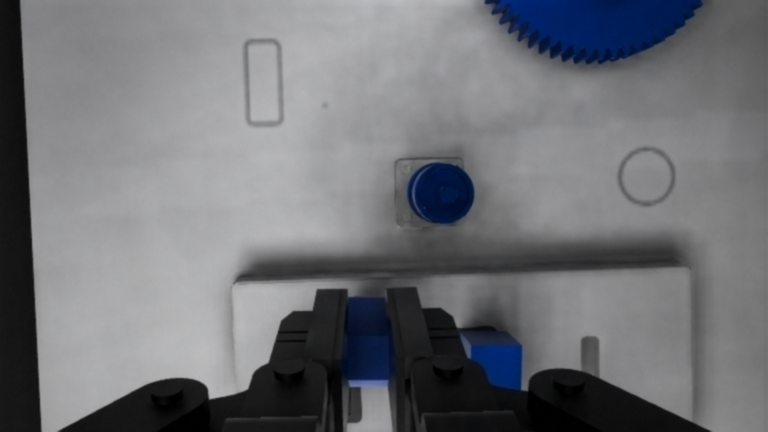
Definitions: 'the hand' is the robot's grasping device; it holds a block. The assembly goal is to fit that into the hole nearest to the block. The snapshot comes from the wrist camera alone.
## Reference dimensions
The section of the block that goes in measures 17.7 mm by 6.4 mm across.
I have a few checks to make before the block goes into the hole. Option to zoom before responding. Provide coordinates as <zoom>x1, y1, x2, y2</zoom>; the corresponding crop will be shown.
<zoom>170, 122, 480, 432</zoom>
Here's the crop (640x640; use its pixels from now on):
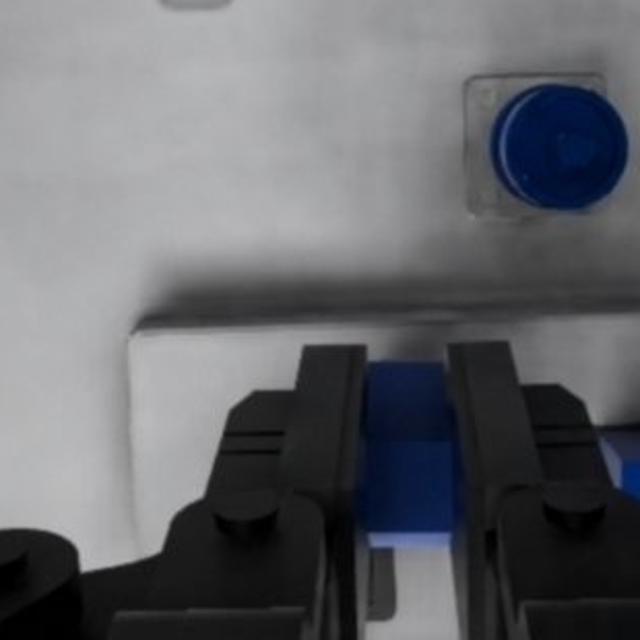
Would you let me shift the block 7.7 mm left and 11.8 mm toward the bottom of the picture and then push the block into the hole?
Yes. It's already straight, so go ahead.
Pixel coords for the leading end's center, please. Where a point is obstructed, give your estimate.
x=406, y=433
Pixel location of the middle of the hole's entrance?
x=341, y=526
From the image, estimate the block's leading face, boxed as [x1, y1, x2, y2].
[379, 358, 433, 507]
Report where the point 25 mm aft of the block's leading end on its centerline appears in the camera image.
x=409, y=485
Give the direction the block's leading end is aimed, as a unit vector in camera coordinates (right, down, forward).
[-0.03, -0.05, 1.00]
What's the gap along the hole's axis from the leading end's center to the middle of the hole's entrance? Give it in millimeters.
2.5 mm
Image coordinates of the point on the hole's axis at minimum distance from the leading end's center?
x=341, y=532
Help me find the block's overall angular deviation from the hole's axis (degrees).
1 deg
